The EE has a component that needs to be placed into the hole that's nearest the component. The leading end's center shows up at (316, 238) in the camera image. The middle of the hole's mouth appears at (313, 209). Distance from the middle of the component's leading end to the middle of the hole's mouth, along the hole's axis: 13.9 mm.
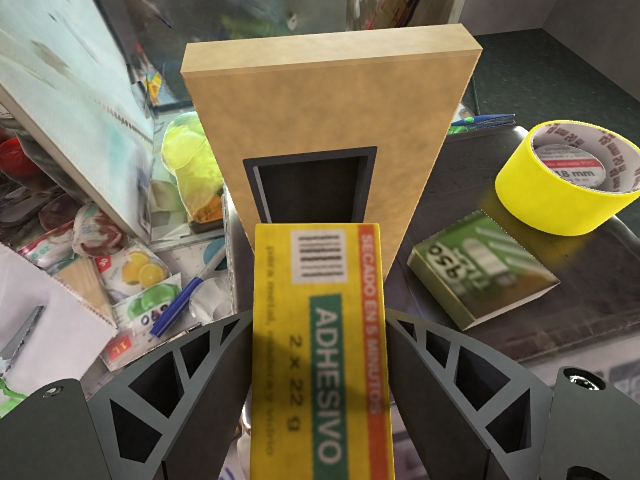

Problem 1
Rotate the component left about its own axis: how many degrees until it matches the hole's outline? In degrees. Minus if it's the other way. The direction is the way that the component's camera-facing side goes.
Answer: 0

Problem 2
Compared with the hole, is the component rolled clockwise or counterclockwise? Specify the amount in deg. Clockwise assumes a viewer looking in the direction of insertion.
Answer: 0 degrees

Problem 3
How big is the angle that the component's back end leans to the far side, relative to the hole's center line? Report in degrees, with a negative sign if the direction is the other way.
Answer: 21

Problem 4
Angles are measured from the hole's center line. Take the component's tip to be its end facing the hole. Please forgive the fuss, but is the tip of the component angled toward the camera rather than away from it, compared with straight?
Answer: Yes

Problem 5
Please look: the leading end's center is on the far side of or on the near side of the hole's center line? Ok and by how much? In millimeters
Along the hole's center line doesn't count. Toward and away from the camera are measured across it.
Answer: Far side, 2.2 mm

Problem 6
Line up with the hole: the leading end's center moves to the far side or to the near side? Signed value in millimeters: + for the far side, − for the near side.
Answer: -2.2

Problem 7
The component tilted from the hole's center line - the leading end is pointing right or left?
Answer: Right

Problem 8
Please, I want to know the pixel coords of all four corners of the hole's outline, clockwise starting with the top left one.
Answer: (252, 166), (368, 155), (354, 238), (274, 247)

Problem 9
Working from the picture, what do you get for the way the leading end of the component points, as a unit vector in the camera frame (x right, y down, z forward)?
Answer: [-0.04, -0.98, 0.20]

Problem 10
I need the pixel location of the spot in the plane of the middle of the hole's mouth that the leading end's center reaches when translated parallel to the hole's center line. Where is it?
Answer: (312, 212)

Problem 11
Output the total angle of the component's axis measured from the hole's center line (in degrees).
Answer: 21 degrees
